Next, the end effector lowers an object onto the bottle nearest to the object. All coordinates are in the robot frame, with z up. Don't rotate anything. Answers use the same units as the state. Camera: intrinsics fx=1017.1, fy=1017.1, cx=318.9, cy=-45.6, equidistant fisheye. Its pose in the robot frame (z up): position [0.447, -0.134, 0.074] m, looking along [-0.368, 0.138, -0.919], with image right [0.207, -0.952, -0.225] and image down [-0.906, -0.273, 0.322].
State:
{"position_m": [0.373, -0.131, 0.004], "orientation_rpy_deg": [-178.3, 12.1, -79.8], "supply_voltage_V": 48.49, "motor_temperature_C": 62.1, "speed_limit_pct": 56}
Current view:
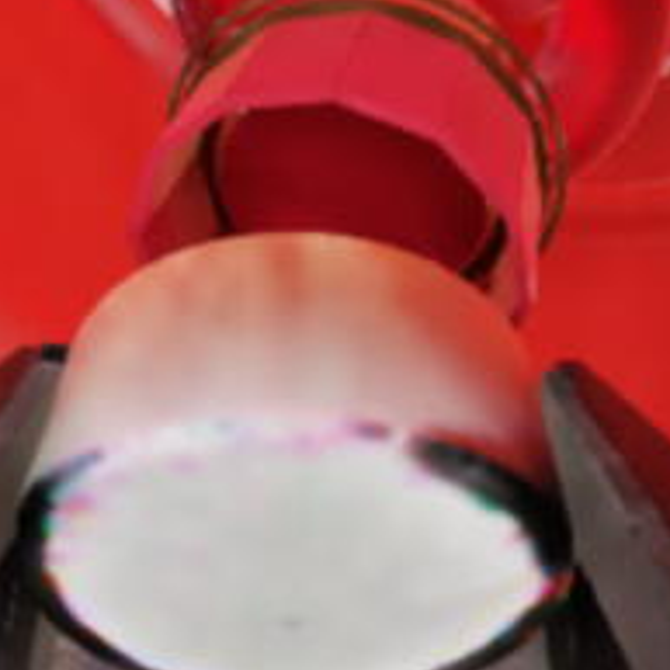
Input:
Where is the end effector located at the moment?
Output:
[0.373, -0.131, 0.004]
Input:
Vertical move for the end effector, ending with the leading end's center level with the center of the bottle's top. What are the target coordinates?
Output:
[0.373, -0.131, -0.003]
